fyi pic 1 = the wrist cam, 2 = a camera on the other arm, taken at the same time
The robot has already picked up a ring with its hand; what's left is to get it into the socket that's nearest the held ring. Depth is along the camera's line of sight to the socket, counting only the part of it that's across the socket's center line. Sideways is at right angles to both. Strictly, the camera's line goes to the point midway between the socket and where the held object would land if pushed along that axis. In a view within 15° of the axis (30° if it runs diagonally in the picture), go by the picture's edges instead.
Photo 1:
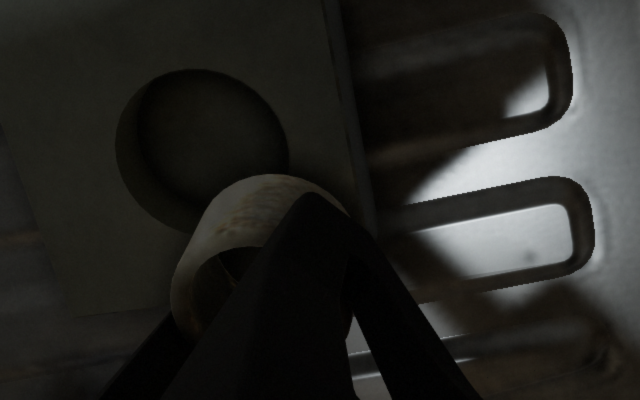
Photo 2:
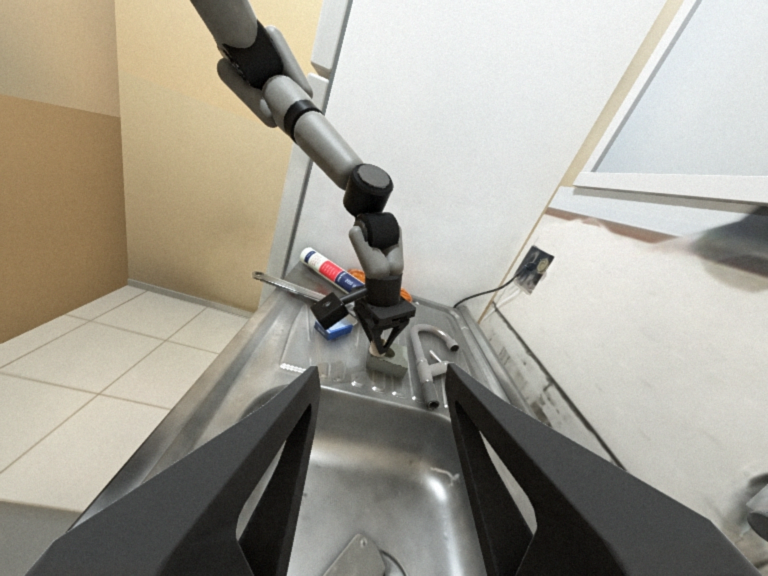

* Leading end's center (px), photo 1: (279, 244)
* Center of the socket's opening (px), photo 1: (201, 156)
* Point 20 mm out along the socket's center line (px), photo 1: (170, 198)
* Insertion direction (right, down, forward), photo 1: [0.09, -0.38, 0.92]
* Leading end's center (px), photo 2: (377, 351)
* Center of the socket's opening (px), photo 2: (386, 351)
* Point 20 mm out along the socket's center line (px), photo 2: (390, 343)
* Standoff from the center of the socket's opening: 1.4 mm
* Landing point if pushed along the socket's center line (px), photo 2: (376, 352)
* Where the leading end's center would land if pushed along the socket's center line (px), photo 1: (280, 240)
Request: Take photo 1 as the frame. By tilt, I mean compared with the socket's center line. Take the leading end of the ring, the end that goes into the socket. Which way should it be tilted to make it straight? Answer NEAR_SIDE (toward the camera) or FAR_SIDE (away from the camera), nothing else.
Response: FAR_SIDE
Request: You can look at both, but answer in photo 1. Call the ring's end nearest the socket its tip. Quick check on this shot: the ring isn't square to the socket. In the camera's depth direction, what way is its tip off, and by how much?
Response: Toward the camera, 6°
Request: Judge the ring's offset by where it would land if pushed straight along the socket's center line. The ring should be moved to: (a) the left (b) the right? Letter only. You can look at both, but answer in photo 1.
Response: a
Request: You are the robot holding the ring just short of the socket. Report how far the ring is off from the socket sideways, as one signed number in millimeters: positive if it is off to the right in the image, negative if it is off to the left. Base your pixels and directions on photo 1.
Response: +19.5 mm
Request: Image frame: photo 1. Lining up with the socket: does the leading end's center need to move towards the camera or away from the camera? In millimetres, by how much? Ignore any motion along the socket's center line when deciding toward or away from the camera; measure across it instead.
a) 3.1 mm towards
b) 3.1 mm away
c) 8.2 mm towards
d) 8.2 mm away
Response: c
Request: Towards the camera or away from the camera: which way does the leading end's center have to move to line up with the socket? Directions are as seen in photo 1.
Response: Towards
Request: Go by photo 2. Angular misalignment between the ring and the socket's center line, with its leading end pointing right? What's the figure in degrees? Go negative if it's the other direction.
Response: +6
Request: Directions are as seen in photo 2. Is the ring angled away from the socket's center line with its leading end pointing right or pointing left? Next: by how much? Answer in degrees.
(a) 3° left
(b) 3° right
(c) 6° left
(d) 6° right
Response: d
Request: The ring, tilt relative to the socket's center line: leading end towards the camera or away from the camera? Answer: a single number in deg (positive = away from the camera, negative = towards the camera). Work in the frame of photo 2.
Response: -1
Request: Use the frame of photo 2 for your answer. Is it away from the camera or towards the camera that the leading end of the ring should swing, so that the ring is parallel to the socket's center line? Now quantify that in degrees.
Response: 1° away
